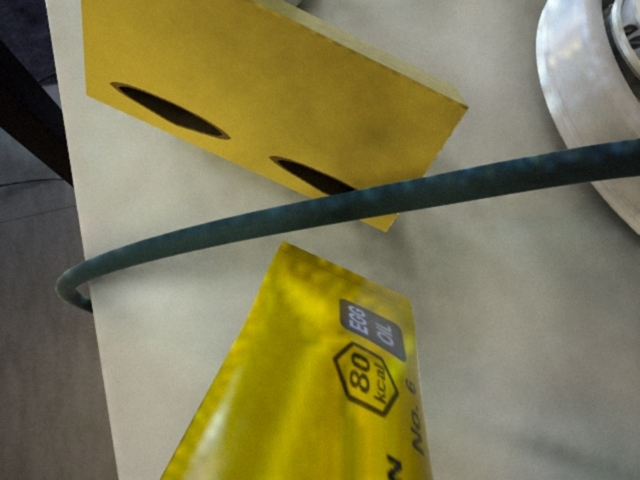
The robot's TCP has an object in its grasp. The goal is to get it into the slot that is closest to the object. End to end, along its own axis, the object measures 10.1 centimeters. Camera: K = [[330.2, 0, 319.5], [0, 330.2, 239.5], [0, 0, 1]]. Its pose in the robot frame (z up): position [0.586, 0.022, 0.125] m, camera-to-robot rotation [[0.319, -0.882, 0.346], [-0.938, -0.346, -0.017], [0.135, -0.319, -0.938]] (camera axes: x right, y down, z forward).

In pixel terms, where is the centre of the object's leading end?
(347, 270)

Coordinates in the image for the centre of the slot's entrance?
(325, 184)

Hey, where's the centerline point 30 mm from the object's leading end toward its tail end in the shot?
(329, 390)

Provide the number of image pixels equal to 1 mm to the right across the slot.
3.5

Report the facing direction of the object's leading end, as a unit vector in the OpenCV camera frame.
[0.15, -0.42, 0.89]

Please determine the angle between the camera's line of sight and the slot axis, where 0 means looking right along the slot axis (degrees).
27 degrees

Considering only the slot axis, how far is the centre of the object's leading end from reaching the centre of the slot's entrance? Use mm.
32.6 mm

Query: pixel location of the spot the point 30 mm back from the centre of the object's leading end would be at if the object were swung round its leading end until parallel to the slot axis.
(318, 412)

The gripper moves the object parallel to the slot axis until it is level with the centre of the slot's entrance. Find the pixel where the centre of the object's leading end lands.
(361, 197)

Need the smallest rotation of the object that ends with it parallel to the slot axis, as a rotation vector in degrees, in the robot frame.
[0, -10, 1]

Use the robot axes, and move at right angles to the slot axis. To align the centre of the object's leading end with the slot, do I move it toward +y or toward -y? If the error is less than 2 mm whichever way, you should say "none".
+y

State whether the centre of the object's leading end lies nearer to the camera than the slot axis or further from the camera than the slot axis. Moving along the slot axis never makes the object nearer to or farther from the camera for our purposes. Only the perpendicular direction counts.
Further

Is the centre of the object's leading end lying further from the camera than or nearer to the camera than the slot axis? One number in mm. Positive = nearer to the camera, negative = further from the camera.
-1.0

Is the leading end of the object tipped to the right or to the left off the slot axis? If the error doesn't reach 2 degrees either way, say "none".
none

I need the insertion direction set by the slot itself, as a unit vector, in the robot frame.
[0.84, 0.00, -0.54]

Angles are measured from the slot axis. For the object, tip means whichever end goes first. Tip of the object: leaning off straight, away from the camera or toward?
Away

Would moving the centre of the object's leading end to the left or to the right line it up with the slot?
Left

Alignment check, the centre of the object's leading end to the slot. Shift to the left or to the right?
Left
